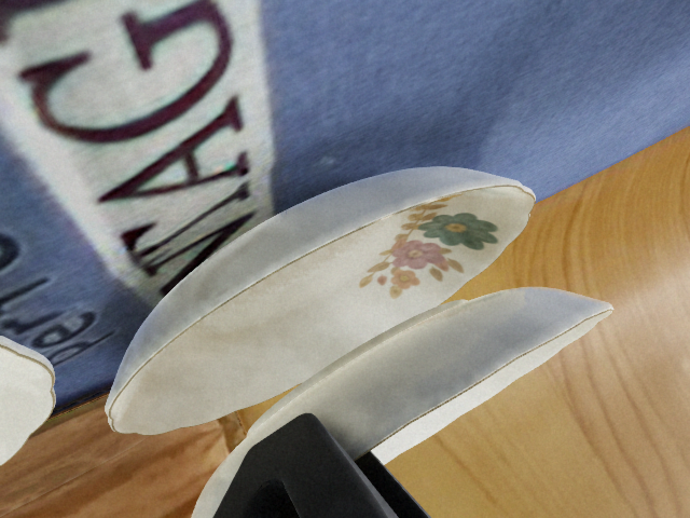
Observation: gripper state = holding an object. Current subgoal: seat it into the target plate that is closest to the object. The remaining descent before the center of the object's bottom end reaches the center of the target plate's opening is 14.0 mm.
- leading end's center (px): [360, 371]
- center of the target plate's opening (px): [332, 321]
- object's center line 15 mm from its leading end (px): [393, 426]
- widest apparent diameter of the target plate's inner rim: 461 px
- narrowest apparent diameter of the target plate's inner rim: 109 px
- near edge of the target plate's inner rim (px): [298, 259]
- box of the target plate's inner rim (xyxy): [117, 189, 527, 430]
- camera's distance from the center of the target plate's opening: 18.1 cm
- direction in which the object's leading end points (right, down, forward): [-0.51, -0.81, 0.29]
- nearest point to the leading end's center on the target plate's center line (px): [359, 371]
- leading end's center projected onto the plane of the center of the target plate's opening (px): [333, 321]
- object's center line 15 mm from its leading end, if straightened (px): [390, 427]
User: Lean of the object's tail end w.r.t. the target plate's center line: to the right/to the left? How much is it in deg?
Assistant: 3° right
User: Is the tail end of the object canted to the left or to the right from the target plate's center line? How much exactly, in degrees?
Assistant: 3° right
